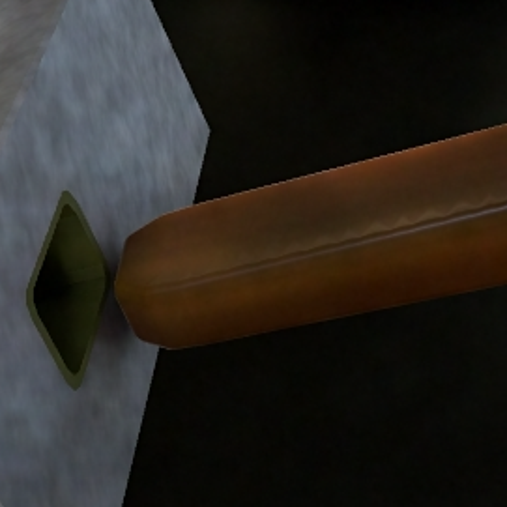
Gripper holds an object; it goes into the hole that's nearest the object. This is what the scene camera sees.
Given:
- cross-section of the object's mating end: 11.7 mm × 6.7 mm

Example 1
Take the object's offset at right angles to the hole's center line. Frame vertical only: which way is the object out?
Toward the bottom
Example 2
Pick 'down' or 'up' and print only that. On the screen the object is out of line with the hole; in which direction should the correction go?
up
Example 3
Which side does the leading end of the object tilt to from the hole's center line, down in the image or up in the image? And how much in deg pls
up, 1 degree
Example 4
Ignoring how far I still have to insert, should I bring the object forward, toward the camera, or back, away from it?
I should bring it forward.
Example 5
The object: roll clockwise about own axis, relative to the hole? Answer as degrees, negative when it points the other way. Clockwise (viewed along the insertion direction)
-2
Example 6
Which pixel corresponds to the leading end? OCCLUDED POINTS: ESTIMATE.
[128, 288]
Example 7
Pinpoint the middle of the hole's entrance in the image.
[71, 287]
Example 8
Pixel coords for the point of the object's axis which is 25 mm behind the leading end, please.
[426, 223]
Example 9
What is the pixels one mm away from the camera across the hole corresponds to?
5.6
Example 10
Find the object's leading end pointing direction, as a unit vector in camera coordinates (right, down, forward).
[-0.93, 0.20, 0.31]
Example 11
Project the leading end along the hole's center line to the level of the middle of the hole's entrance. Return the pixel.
[117, 291]
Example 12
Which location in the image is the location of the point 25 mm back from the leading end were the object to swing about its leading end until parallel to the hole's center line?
[425, 220]
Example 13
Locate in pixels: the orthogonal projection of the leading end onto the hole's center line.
[83, 284]
